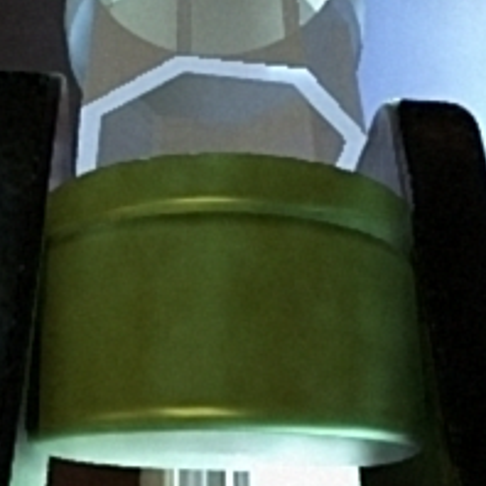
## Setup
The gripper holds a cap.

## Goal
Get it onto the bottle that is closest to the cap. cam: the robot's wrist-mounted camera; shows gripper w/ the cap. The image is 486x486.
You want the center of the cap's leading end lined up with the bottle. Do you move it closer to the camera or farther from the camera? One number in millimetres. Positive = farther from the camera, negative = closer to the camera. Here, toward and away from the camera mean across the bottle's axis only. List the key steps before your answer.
Leading end at (222, 226), bottle at (216, 161)
Gap along the axis ≈ 3.9 mm
Pushed straight on, it lands at (221, 184)
Its miss has a component of 23.3 px farther from the camera
Scale that way ≈ 8.2 px/mm
Offset = 23.3 / 8.2 = 2.8 mm
Answer: -2.8
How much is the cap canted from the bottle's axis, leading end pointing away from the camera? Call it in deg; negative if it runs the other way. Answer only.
-16
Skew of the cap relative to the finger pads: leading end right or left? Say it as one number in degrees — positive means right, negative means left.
-1
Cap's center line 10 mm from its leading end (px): (221, 362)
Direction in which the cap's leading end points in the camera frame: [0.02, -0.90, 0.43]
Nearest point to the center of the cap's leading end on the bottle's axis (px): (217, 203)
